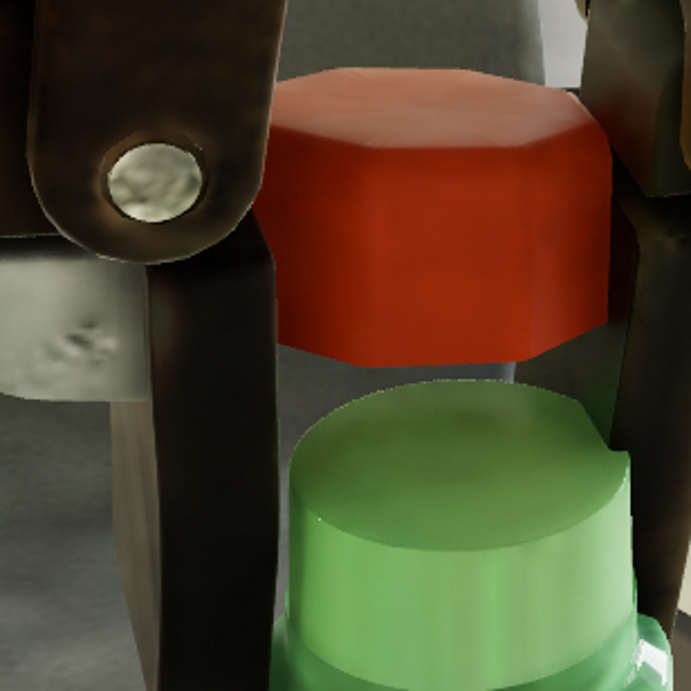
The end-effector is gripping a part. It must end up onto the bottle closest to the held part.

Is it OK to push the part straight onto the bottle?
No. Swing the part's top 8 deg to the near side, pivoting on its lower end. Move the part 0.0025 m right and 0.0066 m to the near side. Then slide it straight on.
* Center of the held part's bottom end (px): [419, 303]
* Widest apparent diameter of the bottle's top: 345 px
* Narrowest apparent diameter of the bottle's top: 173 px
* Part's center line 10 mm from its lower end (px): [420, 157]
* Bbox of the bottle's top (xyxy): [286, 377, 631, 550]
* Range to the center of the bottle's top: 13.8 cm
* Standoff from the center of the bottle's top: 0.0081 m
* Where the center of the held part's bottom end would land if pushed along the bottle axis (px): [422, 409]
